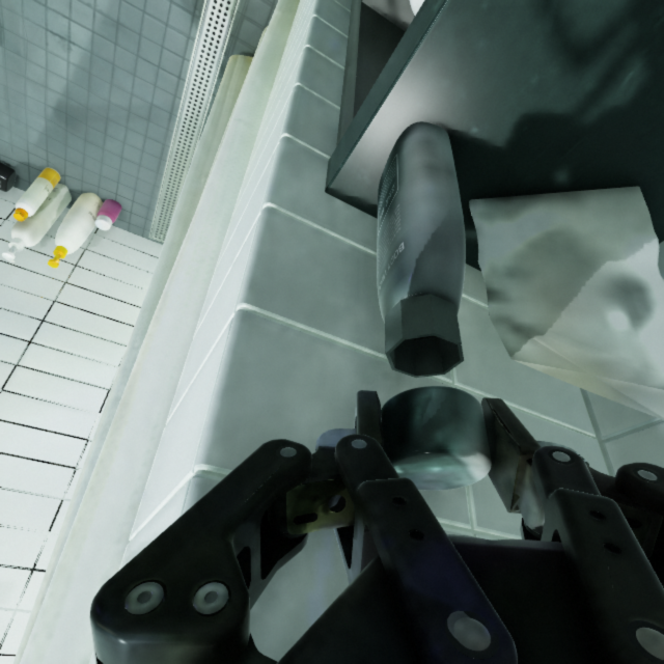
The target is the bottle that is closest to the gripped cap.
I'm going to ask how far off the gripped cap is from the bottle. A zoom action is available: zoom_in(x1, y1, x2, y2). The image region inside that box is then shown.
zoom_in(310, 280, 550, 520)
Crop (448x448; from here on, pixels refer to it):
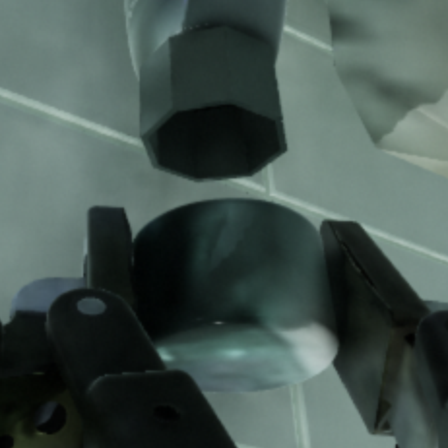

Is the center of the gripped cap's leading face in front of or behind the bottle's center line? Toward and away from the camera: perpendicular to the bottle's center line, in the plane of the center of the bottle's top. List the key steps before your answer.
Leading end at [223, 242], bottle at [215, 144]
Gap along the axis ≈ 24.5 mm
Pushed straight on, it lands at [214, 137]
Its miss has a component of 6.7 px toward the viewer
Scale that way ≈ 2.67 px/mm
Offset = 6.7 / 2.67 = 2.5 mm
So: In front
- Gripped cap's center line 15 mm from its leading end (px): [230, 316]
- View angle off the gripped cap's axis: 62°
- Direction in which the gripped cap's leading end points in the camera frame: [0.05, -0.79, 0.61]
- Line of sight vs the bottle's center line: 56°
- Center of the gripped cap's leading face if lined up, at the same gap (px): [224, 248]
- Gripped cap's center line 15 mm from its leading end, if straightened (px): [229, 316]
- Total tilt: 1°
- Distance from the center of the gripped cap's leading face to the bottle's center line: 2.5 mm
